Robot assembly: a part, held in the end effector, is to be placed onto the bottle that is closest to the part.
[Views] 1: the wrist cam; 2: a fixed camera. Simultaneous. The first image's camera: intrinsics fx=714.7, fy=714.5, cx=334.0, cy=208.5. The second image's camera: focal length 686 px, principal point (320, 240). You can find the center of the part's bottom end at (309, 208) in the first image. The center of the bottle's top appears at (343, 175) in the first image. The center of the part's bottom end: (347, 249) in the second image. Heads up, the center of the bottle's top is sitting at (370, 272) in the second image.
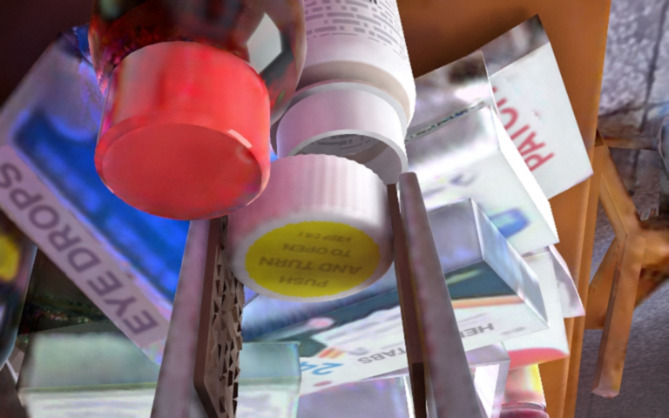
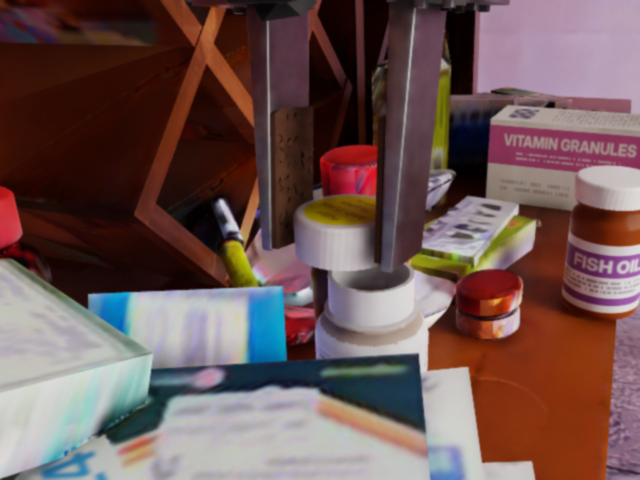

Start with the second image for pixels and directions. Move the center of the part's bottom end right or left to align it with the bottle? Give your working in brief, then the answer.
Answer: Leading end at (347, 249), bottle at (370, 272)
Gap along the axis ≈ 7.9 mm
Pushed straight on, it lands at (347, 269)
Its miss has a component of 23.1 px left
Scale that way ≈ 2.78 px/mm
Offset = 23.1 / 2.78 = 8.3 mm
=> right
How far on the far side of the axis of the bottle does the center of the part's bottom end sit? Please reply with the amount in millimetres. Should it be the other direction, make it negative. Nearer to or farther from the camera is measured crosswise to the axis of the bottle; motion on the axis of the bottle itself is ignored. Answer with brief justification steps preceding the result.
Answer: The second image: leading end at (347, 249), bottle at (370, 272)
The first image: leading end at (309, 208), bottle at (343, 175)
Let g be the gap along the axis, d the offset away from the second image's camera, and s the offset to the right in the second image
s ≈ -8.3 mm
In the second image it looks 8.5 mm out along the axis: 0.9 g + 0.44 d + 0.01 s = 8.5
In the first image it looks 6.8 mm out along the axis: 0.76 g - 0.57 d - 0.3 s = 6.8
Solving: g = 8.0 mm, d = 3.1 mm
=> 3.1
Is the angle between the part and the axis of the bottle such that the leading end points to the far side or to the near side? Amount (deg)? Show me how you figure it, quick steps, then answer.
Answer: Leading end at (347, 249)
10 mm back along its center line: (346, 223)
If it were straight, that would be at (346, 223)
The difference has a component of 0.1 px to the far side
At about 1.05 px/mm, that's 0.1 / 1.05 = 0.1 mm
Its tail end leans asin(0.1 / 10) = 1° that way, so its leading end points to the near side
=> near side, 1°
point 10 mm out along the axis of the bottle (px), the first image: (347, 208)
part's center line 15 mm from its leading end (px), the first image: (312, 261)
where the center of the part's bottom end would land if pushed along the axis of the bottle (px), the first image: (307, 182)
